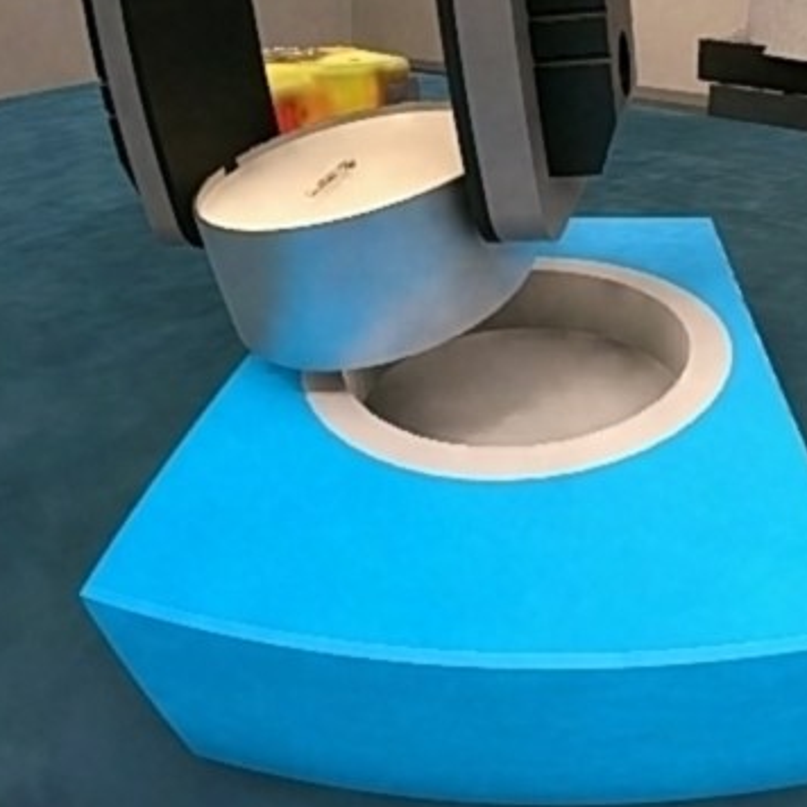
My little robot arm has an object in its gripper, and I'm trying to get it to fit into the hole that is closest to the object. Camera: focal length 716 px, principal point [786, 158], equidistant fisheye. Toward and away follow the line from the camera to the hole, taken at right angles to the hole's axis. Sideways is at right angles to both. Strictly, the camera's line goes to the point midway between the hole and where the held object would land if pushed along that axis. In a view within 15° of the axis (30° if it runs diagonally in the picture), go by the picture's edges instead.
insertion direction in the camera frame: [-0.07, 0.97, 0.24]
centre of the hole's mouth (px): [514, 339]
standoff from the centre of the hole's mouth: 5.5 mm
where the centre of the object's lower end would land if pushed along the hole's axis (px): [389, 317]
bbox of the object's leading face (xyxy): [237, 205, 537, 372]
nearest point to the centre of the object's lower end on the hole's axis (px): [510, 295]
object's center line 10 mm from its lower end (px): [360, 196]
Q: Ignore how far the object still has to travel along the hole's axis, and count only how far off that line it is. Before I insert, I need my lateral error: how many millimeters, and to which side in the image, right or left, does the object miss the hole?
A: 14.5 mm, left
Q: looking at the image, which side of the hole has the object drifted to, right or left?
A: left
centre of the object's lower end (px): [383, 274]
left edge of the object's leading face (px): [239, 306]
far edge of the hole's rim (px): [494, 271]
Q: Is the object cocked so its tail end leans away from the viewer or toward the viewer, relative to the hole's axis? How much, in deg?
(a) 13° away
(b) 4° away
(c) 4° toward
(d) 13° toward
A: c
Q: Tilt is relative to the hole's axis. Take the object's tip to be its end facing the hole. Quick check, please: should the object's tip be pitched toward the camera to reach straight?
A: Yes
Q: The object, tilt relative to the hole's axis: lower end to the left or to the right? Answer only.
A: right
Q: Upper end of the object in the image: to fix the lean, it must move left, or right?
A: right
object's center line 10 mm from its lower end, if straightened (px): [373, 192]
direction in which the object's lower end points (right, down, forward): [0.03, 0.93, 0.37]
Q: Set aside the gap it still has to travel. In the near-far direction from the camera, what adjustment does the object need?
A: Move it nearer the camera.
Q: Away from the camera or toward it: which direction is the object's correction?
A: Toward the camera.
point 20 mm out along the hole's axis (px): [503, 165]
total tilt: 9°
